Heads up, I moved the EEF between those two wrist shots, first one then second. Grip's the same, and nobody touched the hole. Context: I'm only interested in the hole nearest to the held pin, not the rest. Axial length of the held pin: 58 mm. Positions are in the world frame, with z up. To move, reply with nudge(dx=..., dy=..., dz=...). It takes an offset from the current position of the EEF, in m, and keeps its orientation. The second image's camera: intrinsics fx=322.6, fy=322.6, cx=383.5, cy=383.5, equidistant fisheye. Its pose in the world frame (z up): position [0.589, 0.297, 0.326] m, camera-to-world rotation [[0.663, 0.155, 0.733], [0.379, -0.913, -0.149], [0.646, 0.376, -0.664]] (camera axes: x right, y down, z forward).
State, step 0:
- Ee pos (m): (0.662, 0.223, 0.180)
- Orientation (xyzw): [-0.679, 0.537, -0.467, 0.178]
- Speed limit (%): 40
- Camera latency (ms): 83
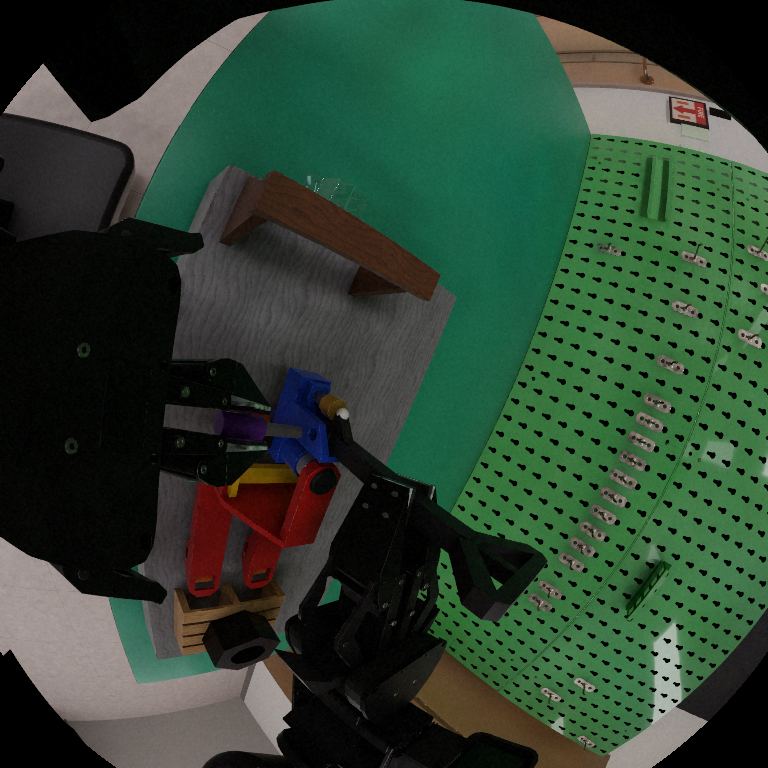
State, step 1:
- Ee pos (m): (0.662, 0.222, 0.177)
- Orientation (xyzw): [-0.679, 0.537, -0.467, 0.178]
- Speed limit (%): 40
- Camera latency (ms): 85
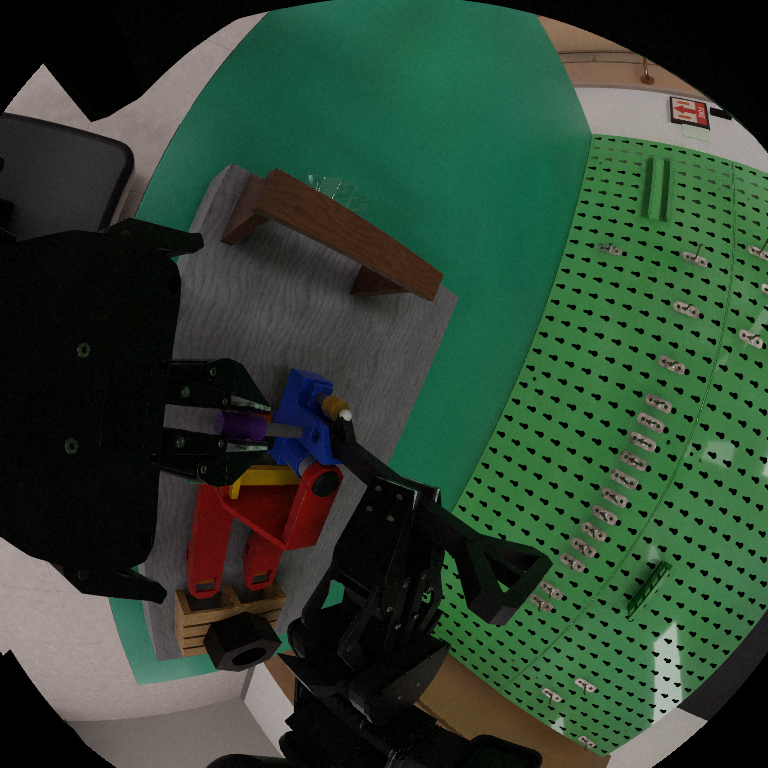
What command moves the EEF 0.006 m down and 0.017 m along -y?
nudge(dx=0.000, dy=-0.017, dz=-0.006)

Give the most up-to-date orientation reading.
[-0.679, 0.537, -0.467, 0.178]
